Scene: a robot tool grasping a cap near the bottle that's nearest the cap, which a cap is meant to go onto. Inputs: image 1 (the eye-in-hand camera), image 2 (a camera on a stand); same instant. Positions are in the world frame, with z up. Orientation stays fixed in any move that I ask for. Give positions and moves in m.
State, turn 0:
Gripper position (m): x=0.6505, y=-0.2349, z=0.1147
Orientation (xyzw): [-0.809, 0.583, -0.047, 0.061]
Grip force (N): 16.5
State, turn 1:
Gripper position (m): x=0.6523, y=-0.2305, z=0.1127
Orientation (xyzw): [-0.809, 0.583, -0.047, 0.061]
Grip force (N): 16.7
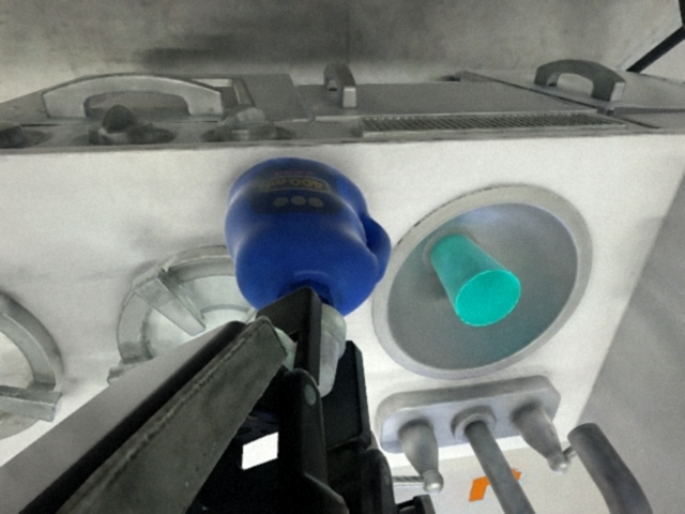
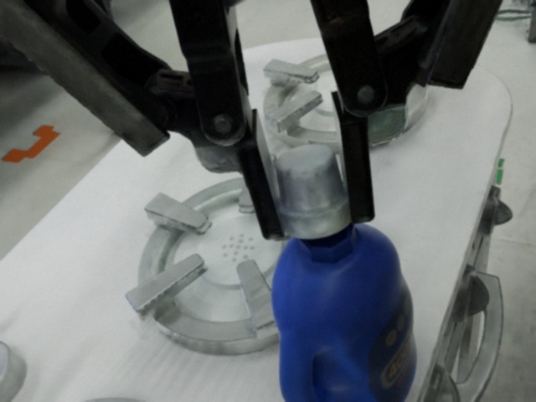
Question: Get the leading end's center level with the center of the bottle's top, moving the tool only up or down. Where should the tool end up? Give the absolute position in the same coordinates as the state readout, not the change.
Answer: x=0.6523, y=-0.2305, z=0.1078
